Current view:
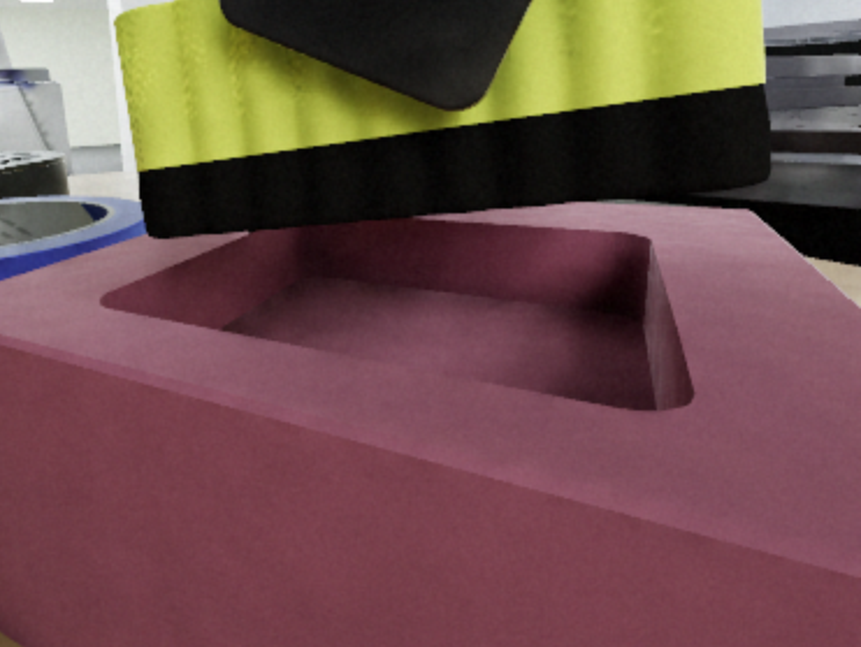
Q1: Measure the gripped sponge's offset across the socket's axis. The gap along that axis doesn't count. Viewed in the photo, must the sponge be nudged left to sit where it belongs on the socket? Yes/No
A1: Yes
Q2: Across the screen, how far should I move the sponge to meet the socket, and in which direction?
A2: 2.9 mm to the left
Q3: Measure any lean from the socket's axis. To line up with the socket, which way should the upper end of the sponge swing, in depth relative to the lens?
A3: Toward the lens
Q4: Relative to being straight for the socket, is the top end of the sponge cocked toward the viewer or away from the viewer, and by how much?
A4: Away from the viewer, 4°
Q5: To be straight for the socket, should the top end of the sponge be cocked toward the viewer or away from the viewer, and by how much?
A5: Toward the viewer, 4°
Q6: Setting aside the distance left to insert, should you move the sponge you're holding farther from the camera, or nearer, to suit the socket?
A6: Farther
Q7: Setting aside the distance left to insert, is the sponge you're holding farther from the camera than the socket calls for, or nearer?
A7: Nearer
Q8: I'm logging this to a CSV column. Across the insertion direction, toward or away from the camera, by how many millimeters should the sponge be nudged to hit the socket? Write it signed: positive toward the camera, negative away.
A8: -2.4
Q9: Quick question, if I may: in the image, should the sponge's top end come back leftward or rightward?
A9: It should come back 7° rightward.
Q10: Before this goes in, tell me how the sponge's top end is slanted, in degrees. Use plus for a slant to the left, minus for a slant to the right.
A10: +7°
